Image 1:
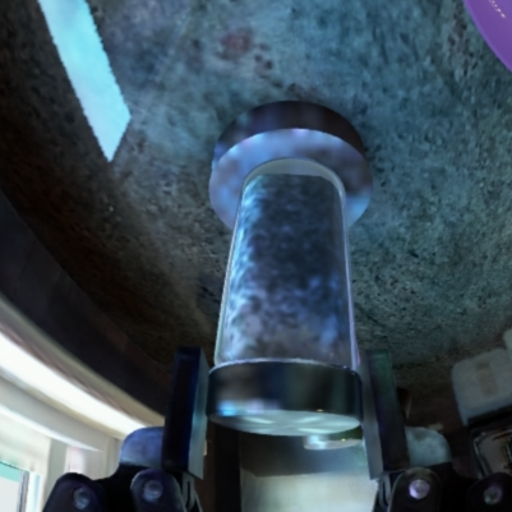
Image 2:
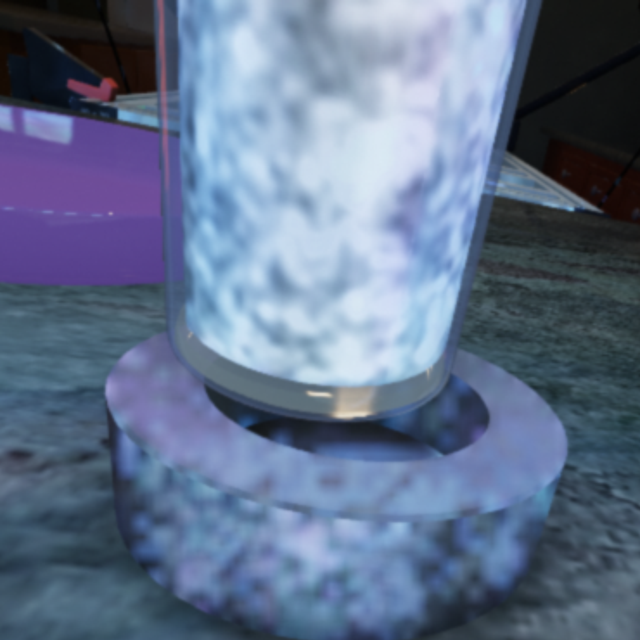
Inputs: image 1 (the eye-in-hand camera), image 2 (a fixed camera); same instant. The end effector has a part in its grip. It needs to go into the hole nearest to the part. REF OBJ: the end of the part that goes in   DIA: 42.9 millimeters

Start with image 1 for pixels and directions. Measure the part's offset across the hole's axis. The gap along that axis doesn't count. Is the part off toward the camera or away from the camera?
toward the camera
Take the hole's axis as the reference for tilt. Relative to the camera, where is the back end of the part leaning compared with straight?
Away from the camera
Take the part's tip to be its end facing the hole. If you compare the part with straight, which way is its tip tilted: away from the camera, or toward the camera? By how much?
Toward the camera, 2 degrees
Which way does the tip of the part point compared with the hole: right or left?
Right
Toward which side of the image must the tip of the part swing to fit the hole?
Left
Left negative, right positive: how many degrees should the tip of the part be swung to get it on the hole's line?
-5°
